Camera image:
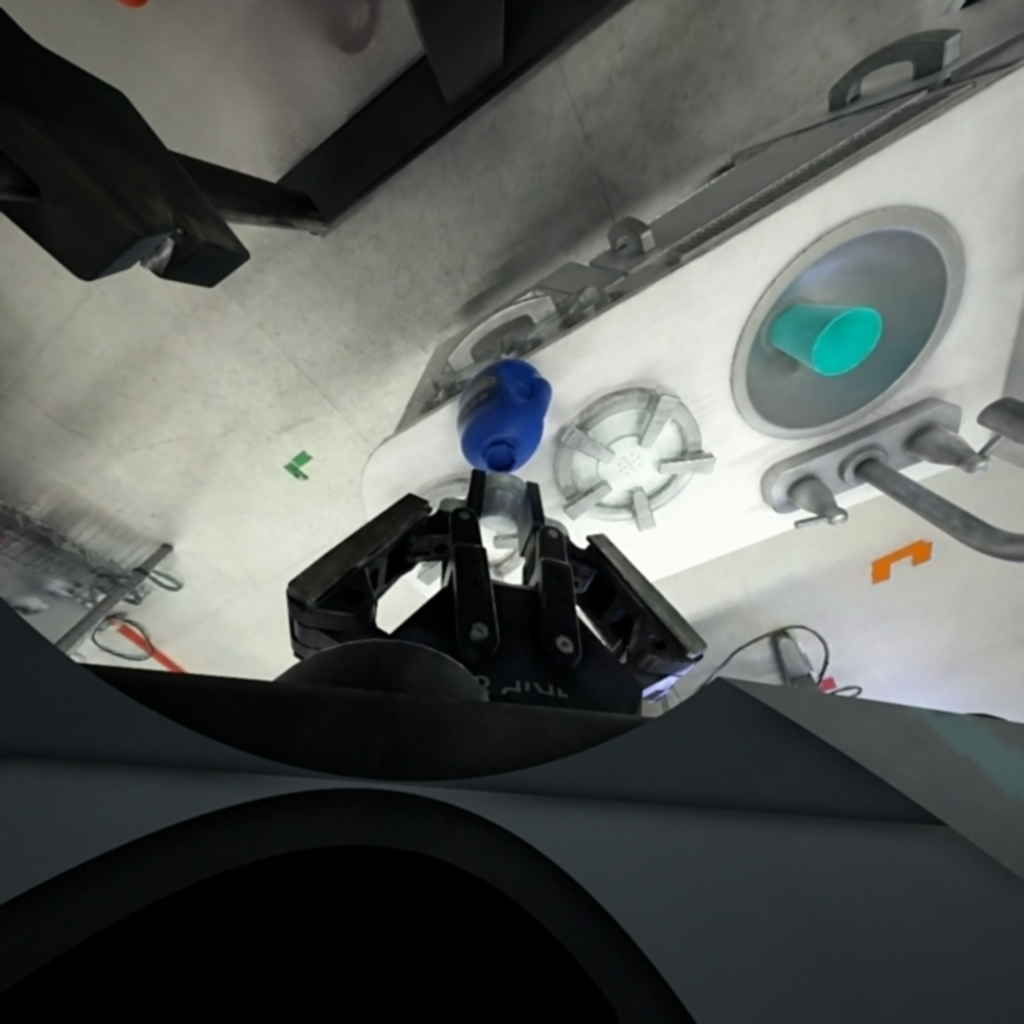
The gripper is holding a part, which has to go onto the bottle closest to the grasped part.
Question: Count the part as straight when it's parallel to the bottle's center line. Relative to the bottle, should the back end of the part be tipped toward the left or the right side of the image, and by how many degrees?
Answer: Toward the right side, 8 degrees
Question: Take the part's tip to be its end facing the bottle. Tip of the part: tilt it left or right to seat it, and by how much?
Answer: Left by 8°
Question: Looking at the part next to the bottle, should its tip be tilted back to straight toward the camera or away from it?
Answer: Its tip should be tilted back away from the camera.
